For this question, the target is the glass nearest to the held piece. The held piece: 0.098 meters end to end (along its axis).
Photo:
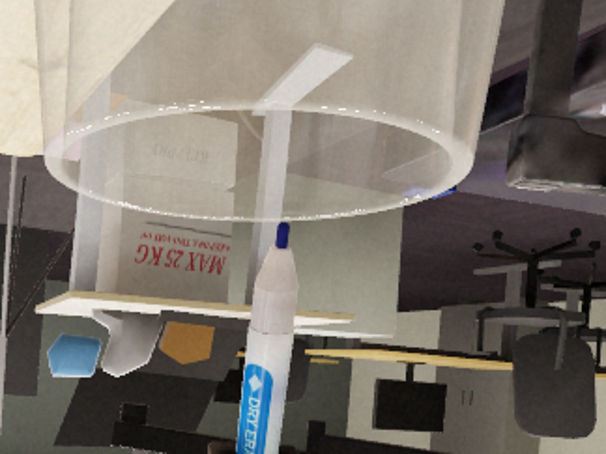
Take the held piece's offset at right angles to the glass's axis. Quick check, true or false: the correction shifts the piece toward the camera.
True
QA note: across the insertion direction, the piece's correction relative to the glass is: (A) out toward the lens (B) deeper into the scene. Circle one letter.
A
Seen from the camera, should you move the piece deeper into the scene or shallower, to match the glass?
Shallower
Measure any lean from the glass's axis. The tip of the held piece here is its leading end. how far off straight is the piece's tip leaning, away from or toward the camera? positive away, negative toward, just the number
-26°
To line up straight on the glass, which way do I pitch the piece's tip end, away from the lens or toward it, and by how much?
Away from the lens, 26°
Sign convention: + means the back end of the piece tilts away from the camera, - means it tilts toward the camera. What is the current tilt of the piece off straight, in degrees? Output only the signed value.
+26
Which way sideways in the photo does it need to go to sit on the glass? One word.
left
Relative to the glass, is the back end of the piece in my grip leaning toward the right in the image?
No
